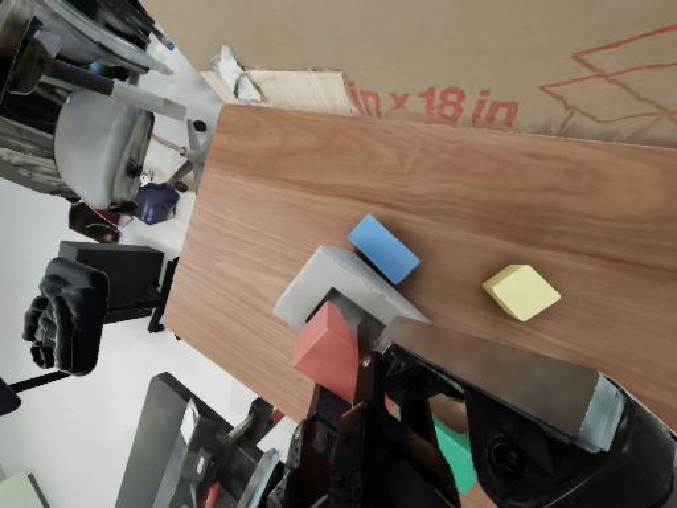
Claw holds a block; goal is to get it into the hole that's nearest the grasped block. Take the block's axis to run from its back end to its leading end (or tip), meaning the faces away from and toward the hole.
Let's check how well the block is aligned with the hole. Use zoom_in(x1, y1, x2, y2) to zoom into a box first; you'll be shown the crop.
zoom_in(250, 220, 450, 420)
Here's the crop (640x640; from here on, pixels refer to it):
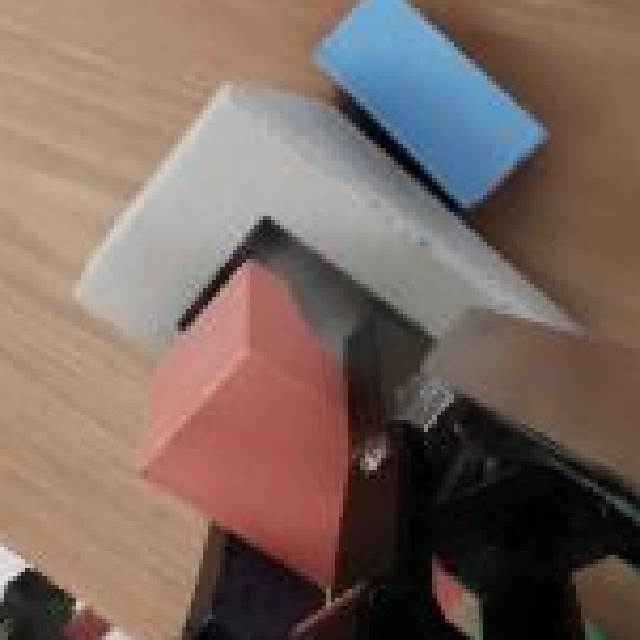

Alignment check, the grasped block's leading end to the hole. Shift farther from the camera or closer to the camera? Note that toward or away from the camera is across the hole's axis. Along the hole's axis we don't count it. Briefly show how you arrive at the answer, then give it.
Leading end at [320, 390], hole at [333, 349]
Gap along the axis ≈ 8.0 mm
Pushed straight in, it lands at [315, 368]
Its miss has a component of 13.6 px farther from the camera
Scale that way ≈ 4.29 px/mm
Offset = 13.6 / 4.29 = 3.2 mm
=> closer

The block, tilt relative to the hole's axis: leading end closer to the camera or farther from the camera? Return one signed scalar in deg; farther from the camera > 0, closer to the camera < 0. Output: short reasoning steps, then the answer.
If it were straight, the block would be seen about 33° from end-on
It's seen about 37° from end-on
Its back end leans 37 - 33 = 4° farther from the camera, so its leading end points closer to the camera
=> -4

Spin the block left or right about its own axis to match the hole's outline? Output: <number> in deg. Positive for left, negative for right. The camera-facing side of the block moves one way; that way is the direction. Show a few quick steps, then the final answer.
Across its leading end, its midline runs from [275, 439] to [368, 339]
Matched to the hole, that would run from [276, 439] to [367, 339]
So it's rolled about 1° right
=> 1

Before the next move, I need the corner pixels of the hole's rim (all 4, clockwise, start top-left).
[263, 213], [483, 372], [397, 473], [175, 326]

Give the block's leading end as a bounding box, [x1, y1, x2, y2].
[157, 254, 477, 510]

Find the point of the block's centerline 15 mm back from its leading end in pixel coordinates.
[328, 443]

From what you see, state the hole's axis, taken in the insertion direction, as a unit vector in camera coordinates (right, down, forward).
[-0.08, -0.18, 0.98]

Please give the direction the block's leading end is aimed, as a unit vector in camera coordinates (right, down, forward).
[-0.04, -0.26, 0.96]

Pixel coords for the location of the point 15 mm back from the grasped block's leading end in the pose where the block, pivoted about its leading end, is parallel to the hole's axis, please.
[331, 437]

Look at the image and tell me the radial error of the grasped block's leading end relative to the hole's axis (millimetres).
5.6
